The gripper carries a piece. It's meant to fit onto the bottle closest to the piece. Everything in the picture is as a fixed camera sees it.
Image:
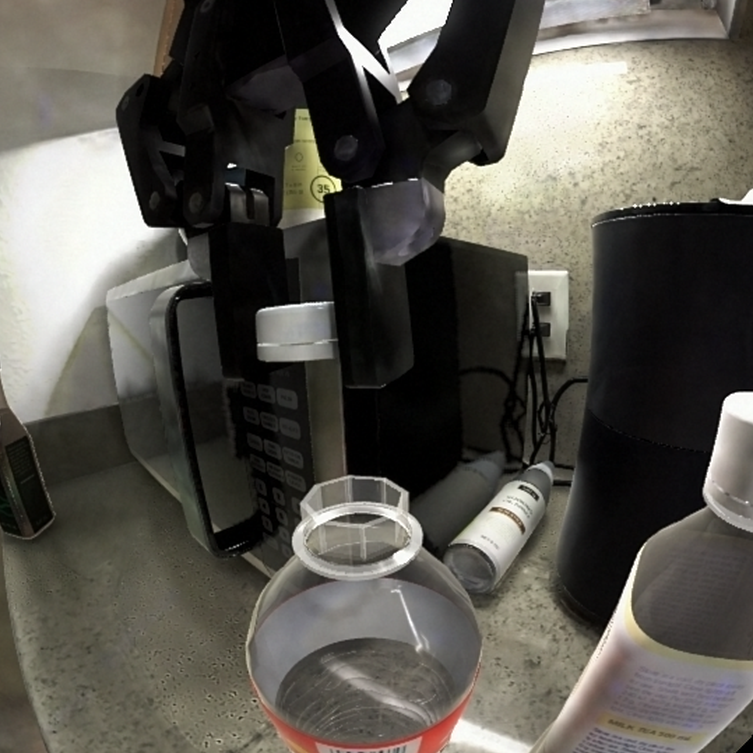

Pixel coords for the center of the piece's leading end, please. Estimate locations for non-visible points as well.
[319, 354]

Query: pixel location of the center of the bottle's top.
[354, 498]

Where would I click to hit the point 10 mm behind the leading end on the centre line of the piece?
[315, 311]

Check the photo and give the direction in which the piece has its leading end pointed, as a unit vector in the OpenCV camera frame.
[0.08, 0.99, 0.09]

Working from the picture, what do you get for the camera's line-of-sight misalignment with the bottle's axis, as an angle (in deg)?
59

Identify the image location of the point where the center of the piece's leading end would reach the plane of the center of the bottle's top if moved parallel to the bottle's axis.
[327, 465]

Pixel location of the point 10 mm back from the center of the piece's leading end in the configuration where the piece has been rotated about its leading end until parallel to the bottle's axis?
[316, 311]

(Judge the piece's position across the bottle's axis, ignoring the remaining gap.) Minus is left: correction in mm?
6 mm

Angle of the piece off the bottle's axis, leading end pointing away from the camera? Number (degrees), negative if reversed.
-4

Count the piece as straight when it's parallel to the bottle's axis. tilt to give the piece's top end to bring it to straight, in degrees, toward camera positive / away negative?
+4°

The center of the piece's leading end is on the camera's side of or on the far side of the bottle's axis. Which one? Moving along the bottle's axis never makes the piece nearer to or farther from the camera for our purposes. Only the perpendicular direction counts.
Far side

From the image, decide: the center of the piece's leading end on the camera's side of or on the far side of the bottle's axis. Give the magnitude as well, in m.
0.017 m to the far side
